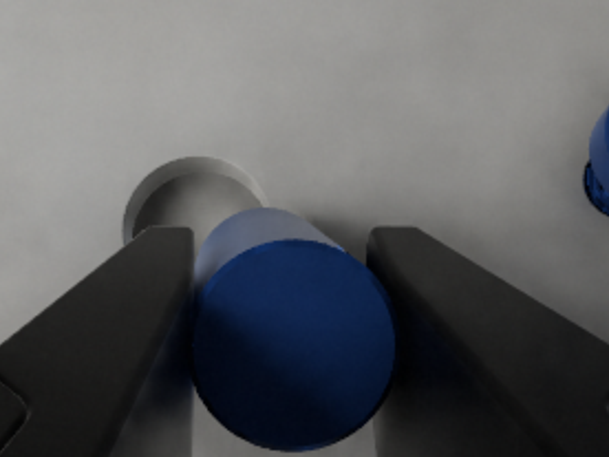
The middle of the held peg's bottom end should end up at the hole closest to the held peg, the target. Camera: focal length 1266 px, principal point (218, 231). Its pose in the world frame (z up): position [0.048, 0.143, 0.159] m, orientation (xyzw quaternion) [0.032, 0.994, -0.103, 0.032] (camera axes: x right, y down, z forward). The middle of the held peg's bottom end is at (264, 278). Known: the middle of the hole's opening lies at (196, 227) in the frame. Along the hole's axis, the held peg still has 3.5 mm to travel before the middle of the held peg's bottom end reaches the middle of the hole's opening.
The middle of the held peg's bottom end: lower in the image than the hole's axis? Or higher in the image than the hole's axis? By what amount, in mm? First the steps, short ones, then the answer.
Lower end at (264, 278), hole at (196, 227)
Gap along the axis ≈ 3.5 mm
Pushed straight in, it lands at (265, 283)
Its miss has a component of 56.3 px down in the image
Scale that way ≈ 8.46 px/mm
Offset = 56.3 / 8.46 = 6.7 mm
Answer: lower, 6.7 mm
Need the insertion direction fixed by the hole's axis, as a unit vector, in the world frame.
[0.00, 0.00, -1.00]
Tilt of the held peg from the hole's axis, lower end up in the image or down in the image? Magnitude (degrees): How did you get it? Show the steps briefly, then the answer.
Lower end at (264, 278)
30 mm back along its center line: (279, 313)
If it were straight, that would be at (252, 222)
The difference has a component of 88.9 px down in the image
At about 11.02 px/mm, that's 88.9 / 11.02 = 8.1 mm
Its top leans asin(8.1 / 30) = 16° that way, so its lower end points up in the image
Answer: up, 16°
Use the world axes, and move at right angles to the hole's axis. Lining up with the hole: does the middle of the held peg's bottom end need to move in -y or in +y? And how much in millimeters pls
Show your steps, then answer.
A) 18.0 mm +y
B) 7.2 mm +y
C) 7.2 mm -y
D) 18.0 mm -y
Move right ≈ -8.0 mm, along [-1.00, 0.06, 0.00]
Move down in the image ≈ -6.7 mm, along [0.06, 1.00, 0.00]
y: -8.0 × 0.06 + -6.7 × 1.0 = -7.2 mm
Answer: C
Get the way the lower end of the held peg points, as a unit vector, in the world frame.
[0.06, -0.27, -0.96]
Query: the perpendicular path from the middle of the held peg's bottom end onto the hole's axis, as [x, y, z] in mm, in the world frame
[7.6, -7.1, 0.0]
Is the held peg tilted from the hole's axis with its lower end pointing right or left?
left
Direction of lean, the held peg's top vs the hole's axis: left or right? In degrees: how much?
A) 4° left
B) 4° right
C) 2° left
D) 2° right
B
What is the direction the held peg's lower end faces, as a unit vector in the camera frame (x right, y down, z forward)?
[-0.01, -0.07, 1.00]
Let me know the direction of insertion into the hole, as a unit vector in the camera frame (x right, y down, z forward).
[0.07, 0.20, 0.98]
